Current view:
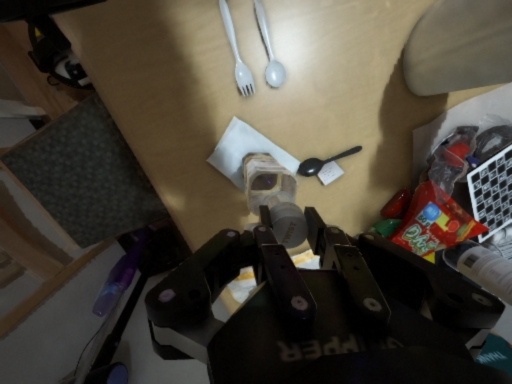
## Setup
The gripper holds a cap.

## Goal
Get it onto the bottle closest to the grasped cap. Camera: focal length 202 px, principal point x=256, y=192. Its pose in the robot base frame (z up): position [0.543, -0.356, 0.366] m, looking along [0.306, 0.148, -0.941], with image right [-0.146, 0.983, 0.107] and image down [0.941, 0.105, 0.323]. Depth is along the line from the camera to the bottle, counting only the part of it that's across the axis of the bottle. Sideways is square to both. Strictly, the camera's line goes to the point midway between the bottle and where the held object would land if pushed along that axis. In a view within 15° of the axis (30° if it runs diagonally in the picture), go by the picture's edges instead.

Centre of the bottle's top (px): x=282, y=213
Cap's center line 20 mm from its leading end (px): x=289, y=232
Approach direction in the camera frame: [-0.11, -0.32, 0.94]
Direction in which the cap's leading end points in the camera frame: [-0.01, -0.36, 0.93]
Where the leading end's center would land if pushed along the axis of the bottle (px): x=279, y=208
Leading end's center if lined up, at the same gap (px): x=288, y=224
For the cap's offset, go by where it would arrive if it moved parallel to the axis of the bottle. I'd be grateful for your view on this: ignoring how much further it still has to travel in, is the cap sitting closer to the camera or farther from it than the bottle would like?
closer
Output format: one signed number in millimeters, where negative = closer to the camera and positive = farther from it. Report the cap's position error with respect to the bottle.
-6.5
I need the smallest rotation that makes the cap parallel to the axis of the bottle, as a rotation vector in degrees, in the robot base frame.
[-5, -3, 0]
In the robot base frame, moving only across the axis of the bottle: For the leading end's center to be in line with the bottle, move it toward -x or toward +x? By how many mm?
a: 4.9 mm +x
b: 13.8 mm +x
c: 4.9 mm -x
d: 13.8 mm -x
a
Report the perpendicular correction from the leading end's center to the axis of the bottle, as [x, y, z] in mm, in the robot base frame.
[4.9, 4.3, 0.0]
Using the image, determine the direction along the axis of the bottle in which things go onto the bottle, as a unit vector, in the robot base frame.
[0.00, 0.00, -1.00]
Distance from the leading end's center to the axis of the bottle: 6.5 mm
